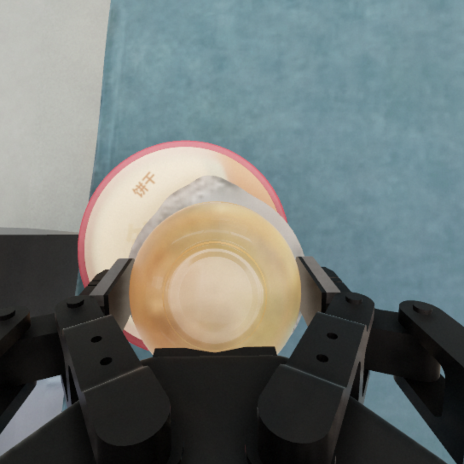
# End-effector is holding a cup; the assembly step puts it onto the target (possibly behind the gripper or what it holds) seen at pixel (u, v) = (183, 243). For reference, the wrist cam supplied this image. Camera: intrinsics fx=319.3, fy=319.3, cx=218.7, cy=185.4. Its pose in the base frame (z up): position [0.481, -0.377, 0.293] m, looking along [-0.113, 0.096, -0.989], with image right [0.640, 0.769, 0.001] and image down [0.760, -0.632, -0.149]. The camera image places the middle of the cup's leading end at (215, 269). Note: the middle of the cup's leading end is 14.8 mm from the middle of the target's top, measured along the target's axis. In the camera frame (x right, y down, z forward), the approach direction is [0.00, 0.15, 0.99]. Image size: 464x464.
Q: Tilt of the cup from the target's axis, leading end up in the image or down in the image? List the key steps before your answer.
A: Leading end at (215, 269)
50 mm back along its center line: (213, 278)
If it were straight, that would be at (213, 284)
The difference has a component of 6.1 px up in the image
At about 2.93 px/mm, that's 6.1 / 2.93 = 2.1 mm
Its back end leans asin(2.1 / 50) = 2° that way, so its leading end points down in the image
Answer: down
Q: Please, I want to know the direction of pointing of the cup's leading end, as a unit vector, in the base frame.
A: [0.03, -0.03, -1.00]
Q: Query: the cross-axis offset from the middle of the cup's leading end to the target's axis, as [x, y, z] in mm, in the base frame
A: [-20.9, -5.4, 0.0]
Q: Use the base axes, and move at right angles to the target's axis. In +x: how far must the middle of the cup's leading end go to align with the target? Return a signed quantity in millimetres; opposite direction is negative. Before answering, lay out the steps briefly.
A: Move right ≈ -17.6 mm, along [0.64, 0.77, 0.00]
Move down in the image ≈ -12.6 mm, along [0.77, -0.64, 0.00]
x: -17.6 × 0.64 + -12.6 × 0.77 = -21.0 mm
Answer: -21.0
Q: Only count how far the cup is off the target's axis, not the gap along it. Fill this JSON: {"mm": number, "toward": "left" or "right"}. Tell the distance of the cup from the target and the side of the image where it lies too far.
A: {"mm": 17.6, "toward": "right"}
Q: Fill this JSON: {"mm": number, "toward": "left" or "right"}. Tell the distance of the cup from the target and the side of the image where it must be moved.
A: {"mm": 17.6, "toward": "left"}
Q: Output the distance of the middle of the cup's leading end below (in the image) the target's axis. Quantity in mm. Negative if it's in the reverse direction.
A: 12.6
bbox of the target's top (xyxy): [77, 140, 291, 357]
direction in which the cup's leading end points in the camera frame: [0.00, 0.19, 0.98]
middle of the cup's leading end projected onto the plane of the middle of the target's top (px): (215, 266)
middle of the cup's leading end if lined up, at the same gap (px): (180, 244)
